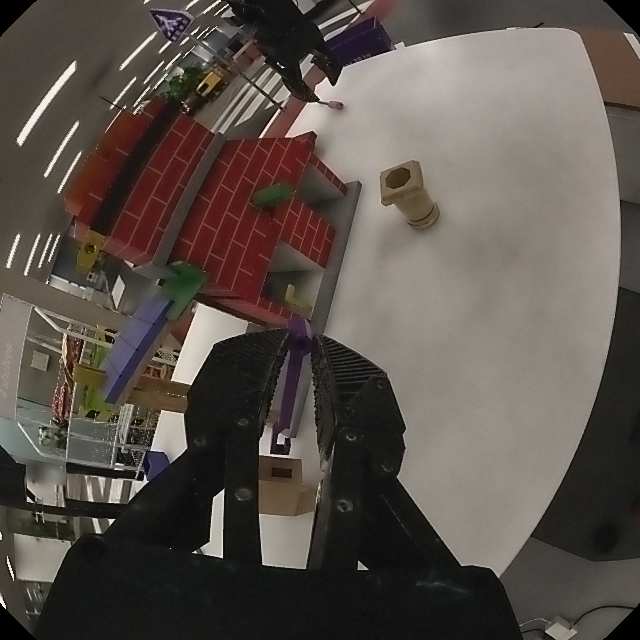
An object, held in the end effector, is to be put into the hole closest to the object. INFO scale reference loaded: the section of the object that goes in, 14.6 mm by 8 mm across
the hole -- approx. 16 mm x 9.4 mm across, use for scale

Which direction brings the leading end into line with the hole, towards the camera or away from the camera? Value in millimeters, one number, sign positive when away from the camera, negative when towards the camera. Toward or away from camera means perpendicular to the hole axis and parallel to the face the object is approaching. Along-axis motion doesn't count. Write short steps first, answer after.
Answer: Leading end at (279, 451), hole at (281, 472)
Gap along the axis ≈ 14.0 mm
Pushed straight in, it lands at (277, 461)
Its miss has a component of 10.2 px away from the camera
Scale that way ≈ 0.97 px/mm
Offset = 10.2 / 0.97 = 10.5 mm
=> -10.5

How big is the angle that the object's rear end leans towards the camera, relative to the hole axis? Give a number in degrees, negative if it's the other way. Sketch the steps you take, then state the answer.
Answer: Leading end at (279, 451)
50 mm back along its center line: (287, 404)
If it were straight, that would be at (286, 403)
The difference has a component of 1.2 px towards the camera
At about 0.96 px/mm, that's 1.2 / 0.96 = 1.2 mm
Its rear end leans asin(1.2 / 50) = 1° that way, so its leading end points away from the camera
=> 1

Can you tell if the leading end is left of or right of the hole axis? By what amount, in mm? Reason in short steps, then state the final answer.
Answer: Leading end at (279, 451), hole at (281, 472)
Gap along the axis ≈ 14.0 mm
Pushed straight in, it lands at (277, 461)
Its miss has a component of 5.7 px left
Scale that way ≈ 1.27 px/mm
Offset = 5.7 / 1.27 = 4.5 mm
=> left, 4.5 mm

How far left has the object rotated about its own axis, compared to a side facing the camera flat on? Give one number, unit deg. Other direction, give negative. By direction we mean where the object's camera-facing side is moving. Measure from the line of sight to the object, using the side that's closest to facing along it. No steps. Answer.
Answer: -9

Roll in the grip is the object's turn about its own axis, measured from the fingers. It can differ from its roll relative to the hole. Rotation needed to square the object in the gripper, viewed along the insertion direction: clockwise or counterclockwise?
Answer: Clockwise

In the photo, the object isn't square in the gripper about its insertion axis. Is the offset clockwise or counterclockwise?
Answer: Counterclockwise

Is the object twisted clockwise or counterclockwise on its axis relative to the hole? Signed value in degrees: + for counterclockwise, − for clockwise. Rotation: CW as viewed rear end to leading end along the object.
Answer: 4
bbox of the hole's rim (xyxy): [271, 467, 292, 478]
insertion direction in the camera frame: [-0.18, 0.90, 0.39]
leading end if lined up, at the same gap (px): (283, 462)
